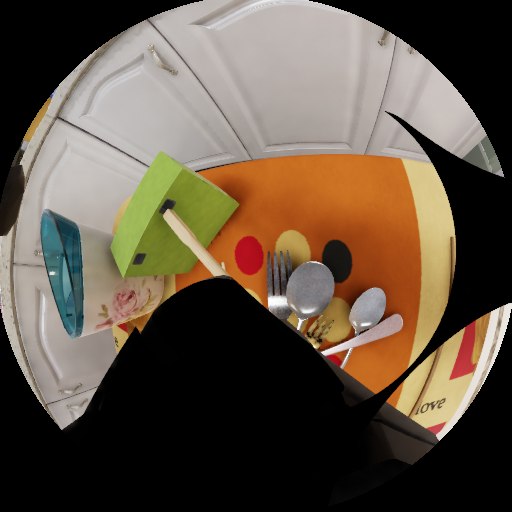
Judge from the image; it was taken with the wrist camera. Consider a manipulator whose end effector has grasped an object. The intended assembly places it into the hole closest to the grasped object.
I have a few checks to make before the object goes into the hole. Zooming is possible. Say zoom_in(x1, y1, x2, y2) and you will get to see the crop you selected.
zoom_in(110, 160, 210, 260)
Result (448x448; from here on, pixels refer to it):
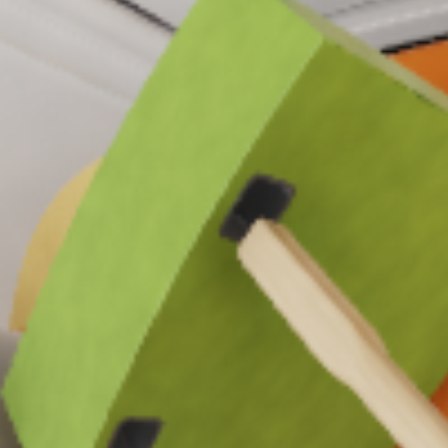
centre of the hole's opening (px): (257, 211)
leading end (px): (257, 237)
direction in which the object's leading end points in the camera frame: [-0.70, -0.66, 0.26]
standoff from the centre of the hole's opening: 6 mm
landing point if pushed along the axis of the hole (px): (239, 215)
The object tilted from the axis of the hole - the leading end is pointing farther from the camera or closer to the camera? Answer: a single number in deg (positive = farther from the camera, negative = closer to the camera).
-0.4
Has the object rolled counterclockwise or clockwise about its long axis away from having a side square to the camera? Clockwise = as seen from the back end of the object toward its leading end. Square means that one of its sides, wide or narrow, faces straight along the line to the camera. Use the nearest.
counterclockwise
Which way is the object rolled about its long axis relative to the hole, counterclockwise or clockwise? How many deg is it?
Hard to tell from this view: somewhere between 23.0 degrees clockwise and 9.0 degrees counterclockwise. A closer look or another angle would help.
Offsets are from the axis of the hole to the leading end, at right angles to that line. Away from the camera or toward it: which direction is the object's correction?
Away from the camera.
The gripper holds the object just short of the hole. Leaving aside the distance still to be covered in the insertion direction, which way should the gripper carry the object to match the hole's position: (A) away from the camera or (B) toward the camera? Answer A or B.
A
